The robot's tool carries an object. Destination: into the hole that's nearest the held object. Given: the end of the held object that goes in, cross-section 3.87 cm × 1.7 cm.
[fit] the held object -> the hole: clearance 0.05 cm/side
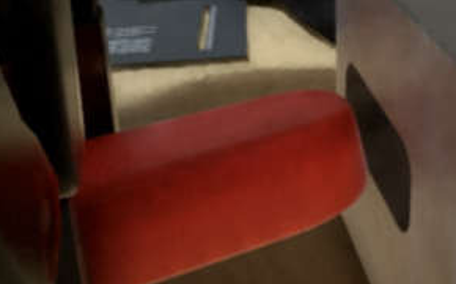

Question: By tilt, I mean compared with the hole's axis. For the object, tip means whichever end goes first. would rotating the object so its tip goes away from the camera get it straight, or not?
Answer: yes
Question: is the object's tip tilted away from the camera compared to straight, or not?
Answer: no
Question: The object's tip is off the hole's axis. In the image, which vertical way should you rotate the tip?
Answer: Down
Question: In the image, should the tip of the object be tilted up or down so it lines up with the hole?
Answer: down
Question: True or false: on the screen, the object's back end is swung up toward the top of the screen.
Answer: False
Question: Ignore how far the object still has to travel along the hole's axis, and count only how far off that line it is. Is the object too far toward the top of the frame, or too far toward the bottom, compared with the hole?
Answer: Too far toward the top
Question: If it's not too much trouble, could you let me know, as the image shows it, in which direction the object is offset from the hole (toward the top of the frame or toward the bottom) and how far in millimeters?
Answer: Toward the top of the frame, 1.1 mm
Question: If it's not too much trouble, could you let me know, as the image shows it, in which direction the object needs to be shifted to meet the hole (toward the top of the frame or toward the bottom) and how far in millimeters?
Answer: Toward the bottom of the frame, 1.1 mm
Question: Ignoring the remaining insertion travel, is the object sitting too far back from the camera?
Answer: No.
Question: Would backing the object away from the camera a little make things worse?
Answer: No
